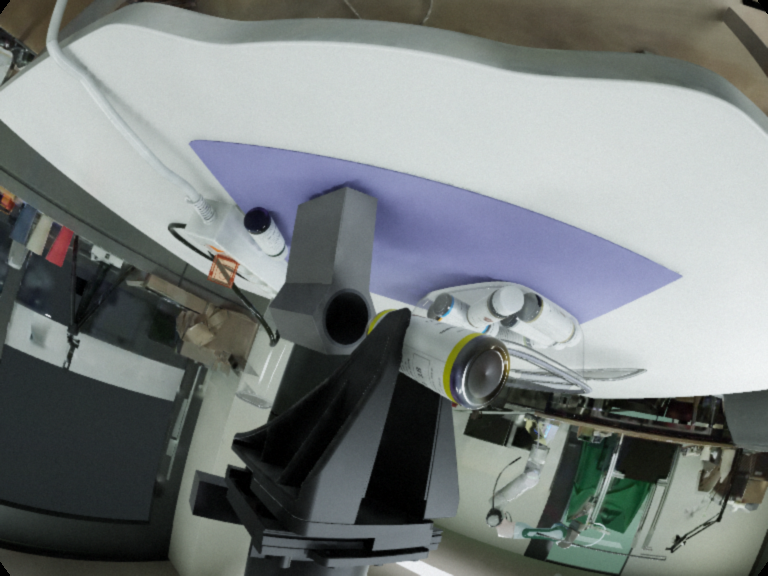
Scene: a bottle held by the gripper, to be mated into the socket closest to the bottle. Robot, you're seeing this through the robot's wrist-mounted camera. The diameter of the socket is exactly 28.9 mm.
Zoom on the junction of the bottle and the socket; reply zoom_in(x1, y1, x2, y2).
zoom_in(260, 110, 590, 440)
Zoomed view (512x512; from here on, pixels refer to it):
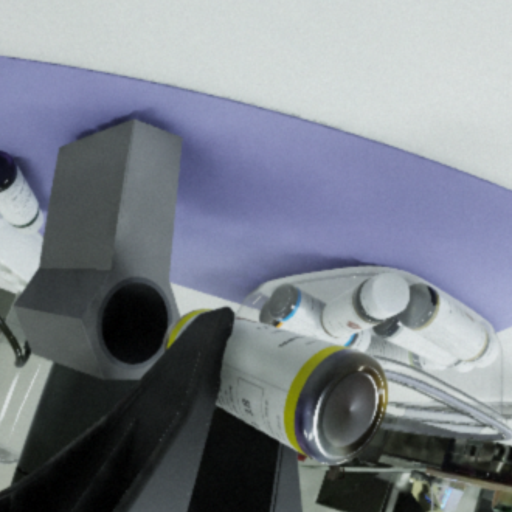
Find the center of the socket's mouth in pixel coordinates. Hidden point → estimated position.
(136, 323)
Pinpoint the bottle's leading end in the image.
(186, 342)
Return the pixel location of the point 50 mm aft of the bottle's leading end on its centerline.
(289, 385)
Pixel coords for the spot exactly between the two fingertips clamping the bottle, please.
(251, 330)
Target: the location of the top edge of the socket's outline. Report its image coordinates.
(143, 283)
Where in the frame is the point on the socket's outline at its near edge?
(102, 317)
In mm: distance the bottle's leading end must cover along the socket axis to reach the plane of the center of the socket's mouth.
27.7 mm
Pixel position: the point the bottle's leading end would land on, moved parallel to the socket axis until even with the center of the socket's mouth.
(133, 332)
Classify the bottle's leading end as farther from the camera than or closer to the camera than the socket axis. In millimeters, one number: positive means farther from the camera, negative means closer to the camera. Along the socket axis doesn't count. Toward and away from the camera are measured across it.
-0.6
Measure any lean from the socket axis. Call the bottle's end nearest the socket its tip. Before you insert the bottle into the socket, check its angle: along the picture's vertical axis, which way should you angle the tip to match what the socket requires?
Down
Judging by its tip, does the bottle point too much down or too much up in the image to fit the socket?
up
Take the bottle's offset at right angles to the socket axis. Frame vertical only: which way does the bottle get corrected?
Toward the top
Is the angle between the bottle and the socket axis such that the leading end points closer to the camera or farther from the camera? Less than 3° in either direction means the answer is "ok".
Farther
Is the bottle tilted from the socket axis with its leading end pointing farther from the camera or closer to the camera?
Farther
